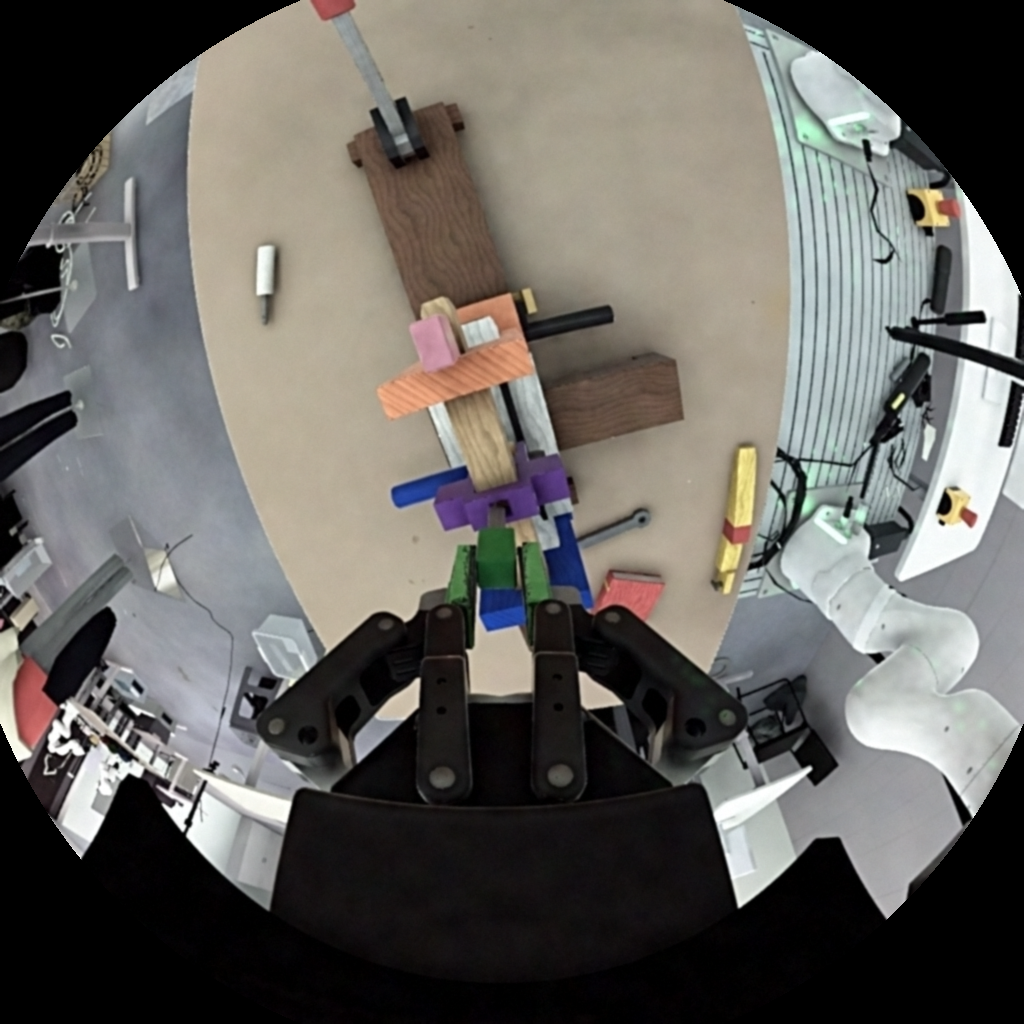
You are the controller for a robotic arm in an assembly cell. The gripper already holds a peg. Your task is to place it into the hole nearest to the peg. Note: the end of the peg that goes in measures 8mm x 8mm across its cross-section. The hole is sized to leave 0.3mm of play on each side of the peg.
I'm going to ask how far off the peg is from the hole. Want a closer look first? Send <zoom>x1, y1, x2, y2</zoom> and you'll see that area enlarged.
<zoom>460, 480, 560, 580</zoom>
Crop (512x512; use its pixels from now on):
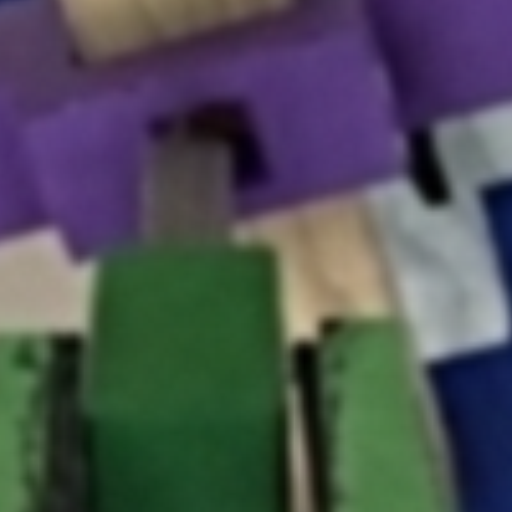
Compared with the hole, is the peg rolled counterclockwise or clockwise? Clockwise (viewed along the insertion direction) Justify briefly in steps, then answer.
Across its leading end, its midline runs from (160, 156) to (220, 154)
Matched to the hole, that would run from (162, 163) to (219, 147)
So it's rolled about 16° clockwise
Answer: clockwise
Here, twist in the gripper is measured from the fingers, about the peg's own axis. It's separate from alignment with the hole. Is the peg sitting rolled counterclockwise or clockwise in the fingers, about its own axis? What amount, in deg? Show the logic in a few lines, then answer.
Across its leading end, its midline runs from (160, 156) to (220, 154)
Square in the fingers, that would run from (160, 155) to (220, 155)
So it's rolled about 1° counterclockwise
Answer: counterclockwise, 1°
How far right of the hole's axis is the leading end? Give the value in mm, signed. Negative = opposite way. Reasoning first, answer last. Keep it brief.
Leading end at (190, 155), hole at (212, 150)
Gap along the axis ≈ 1.1 mm
Pushed straight in, it lands at (190, 149)
Its miss has a component of 21.3 px left
Scale that way ≈ 10.08 px/mm
Offset = 21.3 / 10.08 = 2.1 mm
Answer: -2.1
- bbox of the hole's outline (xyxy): [152, 98, 270, 200]
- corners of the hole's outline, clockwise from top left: (152, 123), (243, 98), (270, 176), (181, 200)
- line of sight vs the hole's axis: 30°
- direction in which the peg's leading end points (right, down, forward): [-0.03, -0.50, 0.87]
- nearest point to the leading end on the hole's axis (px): (212, 155)
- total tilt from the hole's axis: 0°
